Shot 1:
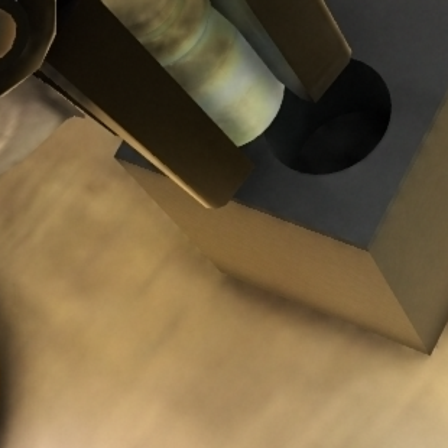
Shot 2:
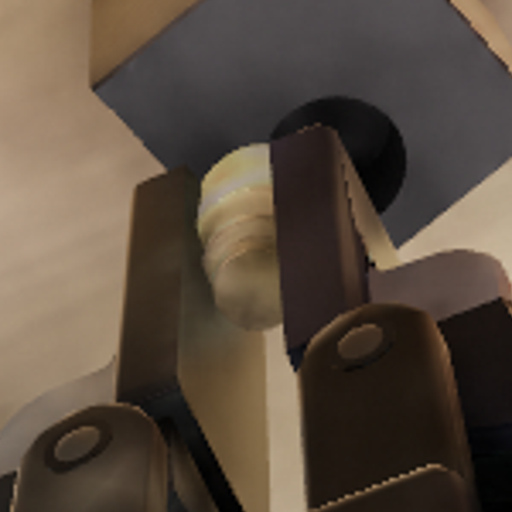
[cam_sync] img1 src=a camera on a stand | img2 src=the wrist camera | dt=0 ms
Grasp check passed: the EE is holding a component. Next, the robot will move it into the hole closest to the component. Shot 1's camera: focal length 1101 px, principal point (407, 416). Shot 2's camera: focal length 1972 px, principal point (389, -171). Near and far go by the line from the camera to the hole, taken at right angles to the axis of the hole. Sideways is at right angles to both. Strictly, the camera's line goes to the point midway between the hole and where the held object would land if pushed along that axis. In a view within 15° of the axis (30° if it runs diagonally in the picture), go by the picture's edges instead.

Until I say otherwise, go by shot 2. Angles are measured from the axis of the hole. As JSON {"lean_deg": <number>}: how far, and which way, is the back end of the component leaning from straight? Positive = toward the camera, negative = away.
{"lean_deg": 2}
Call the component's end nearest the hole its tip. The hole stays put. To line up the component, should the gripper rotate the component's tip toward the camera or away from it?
Rotate the tip 2° toward the camera.
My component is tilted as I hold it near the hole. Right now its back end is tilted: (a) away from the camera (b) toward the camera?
b
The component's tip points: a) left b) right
b
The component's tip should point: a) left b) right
a
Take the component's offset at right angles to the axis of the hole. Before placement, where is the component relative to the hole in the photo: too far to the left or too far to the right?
It's too far to the left.
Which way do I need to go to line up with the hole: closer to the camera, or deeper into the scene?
Deeper into the scene.
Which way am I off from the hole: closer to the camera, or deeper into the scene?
Closer to the camera.
